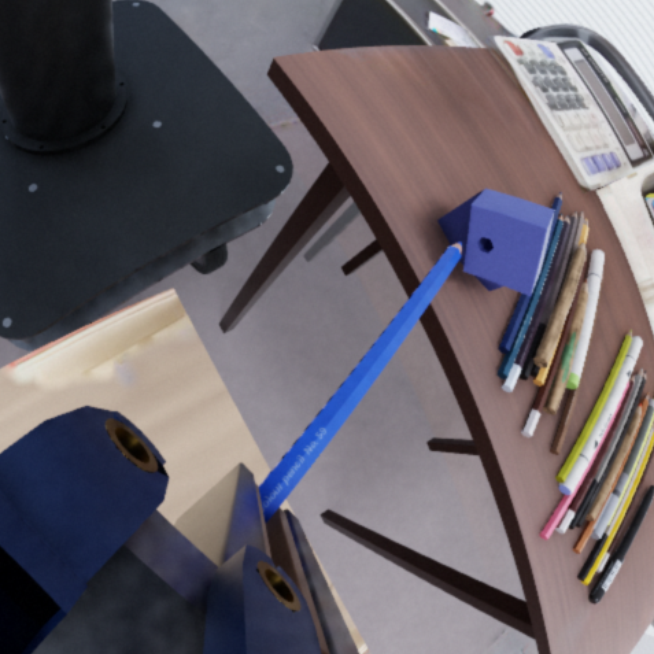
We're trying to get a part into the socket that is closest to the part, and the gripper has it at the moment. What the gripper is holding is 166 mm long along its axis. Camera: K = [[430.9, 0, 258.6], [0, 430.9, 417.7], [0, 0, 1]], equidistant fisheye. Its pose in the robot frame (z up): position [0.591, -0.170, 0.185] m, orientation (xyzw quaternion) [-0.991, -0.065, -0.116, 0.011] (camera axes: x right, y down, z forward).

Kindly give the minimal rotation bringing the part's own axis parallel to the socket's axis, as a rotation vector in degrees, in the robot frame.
[2, -2, -1]

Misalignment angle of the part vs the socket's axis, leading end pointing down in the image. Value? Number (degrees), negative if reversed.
2

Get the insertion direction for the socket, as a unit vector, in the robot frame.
[0.62, 0.75, -0.24]

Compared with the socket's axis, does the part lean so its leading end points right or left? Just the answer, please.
Left
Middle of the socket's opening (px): (485, 245)
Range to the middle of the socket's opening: 21.7 cm

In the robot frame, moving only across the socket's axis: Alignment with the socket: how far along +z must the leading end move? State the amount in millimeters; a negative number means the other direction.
0.1
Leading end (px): (460, 243)
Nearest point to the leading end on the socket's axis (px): (474, 261)
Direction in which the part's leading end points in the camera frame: [0.60, -0.66, 0.45]
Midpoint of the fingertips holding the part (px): (237, 526)
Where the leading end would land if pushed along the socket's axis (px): (472, 228)

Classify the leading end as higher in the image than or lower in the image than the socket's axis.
Higher

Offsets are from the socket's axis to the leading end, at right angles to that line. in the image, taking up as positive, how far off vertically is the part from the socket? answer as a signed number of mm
+5.0 mm
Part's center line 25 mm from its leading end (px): (443, 266)
